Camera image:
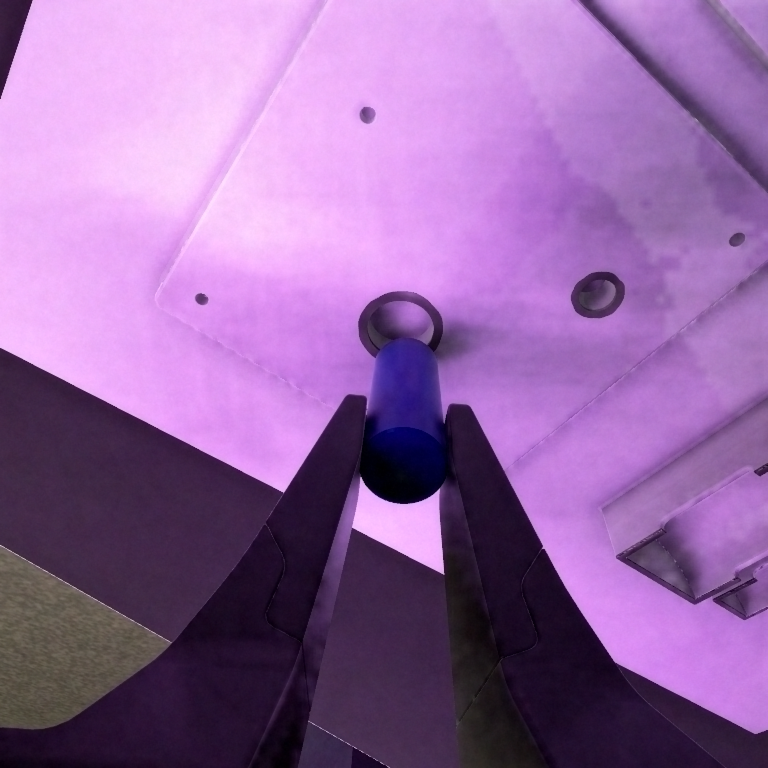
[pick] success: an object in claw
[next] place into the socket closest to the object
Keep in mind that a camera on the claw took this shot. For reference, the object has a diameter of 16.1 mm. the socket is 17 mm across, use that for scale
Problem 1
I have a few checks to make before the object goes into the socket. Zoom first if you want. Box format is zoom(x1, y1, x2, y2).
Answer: zoom(220, 240, 570, 590)
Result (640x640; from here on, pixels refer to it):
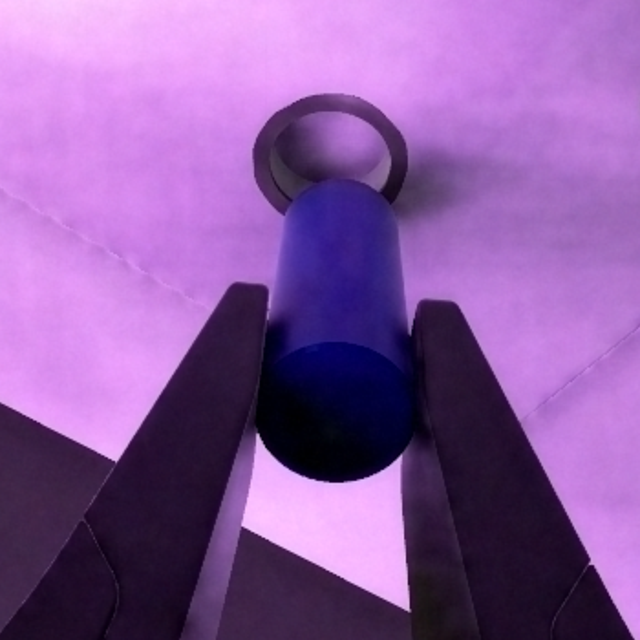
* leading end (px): [340, 232]
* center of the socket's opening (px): [329, 164]
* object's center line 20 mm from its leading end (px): [338, 292]
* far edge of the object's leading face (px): [338, 285]
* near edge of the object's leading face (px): [342, 177]
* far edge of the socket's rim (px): [328, 215]
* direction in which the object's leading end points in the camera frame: [0.04, -0.39, 0.92]
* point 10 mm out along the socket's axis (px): [328, 204]
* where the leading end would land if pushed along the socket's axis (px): [341, 202]

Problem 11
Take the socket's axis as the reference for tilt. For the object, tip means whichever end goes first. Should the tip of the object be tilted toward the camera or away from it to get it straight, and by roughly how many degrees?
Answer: Toward the camera, 14°

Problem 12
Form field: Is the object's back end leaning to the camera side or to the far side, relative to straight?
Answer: The back end leans 14° to the camera side.

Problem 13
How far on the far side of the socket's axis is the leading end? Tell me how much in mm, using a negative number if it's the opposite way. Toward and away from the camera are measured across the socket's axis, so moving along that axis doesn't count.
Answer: 6.2
